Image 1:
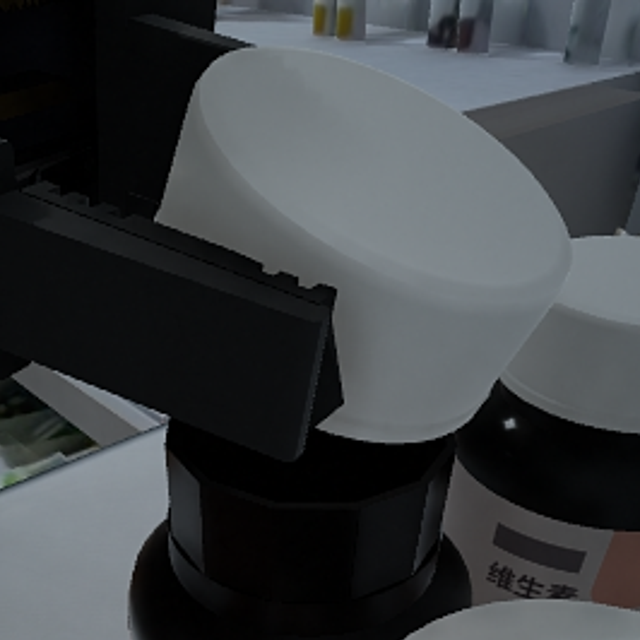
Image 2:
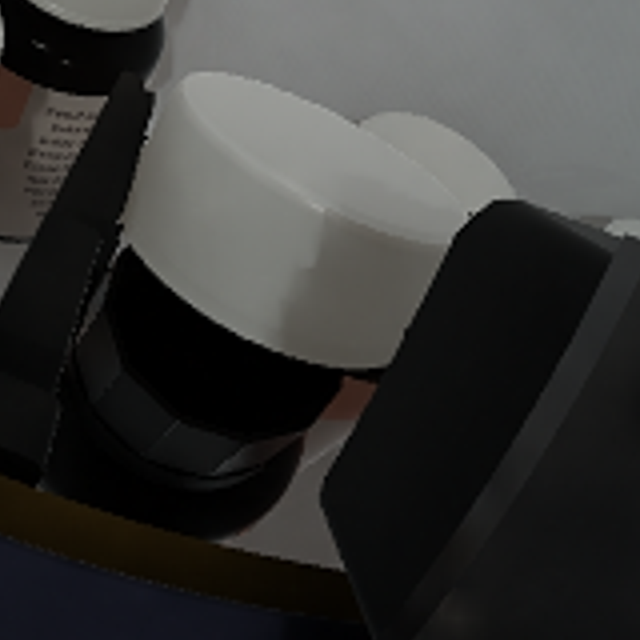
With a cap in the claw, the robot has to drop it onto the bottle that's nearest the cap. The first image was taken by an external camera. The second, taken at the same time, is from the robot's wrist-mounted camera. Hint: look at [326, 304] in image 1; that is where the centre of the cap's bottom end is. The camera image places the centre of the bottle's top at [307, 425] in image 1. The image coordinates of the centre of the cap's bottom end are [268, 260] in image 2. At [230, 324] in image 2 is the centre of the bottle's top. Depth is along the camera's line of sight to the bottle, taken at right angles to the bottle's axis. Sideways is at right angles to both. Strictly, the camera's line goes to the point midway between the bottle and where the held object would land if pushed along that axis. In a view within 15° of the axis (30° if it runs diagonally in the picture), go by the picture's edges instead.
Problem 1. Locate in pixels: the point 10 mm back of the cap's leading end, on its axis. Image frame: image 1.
[360, 235]
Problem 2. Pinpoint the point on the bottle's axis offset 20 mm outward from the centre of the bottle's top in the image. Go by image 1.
[315, 284]
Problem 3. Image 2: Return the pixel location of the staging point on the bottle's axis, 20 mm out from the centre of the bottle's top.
[288, 258]
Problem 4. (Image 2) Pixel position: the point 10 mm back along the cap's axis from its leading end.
[301, 205]
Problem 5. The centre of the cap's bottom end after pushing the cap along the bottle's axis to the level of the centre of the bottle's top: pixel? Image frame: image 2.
[221, 316]
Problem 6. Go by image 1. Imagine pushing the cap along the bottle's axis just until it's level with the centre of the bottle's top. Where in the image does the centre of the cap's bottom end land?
[318, 421]
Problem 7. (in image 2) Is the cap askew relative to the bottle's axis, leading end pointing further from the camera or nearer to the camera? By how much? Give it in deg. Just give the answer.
nearer, 22 degrees
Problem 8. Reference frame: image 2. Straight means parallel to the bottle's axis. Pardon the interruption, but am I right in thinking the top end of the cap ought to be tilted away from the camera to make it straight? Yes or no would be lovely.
No
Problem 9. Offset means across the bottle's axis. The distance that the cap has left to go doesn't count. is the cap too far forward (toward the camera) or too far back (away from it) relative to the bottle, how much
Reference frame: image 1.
too far back, 1.2 mm
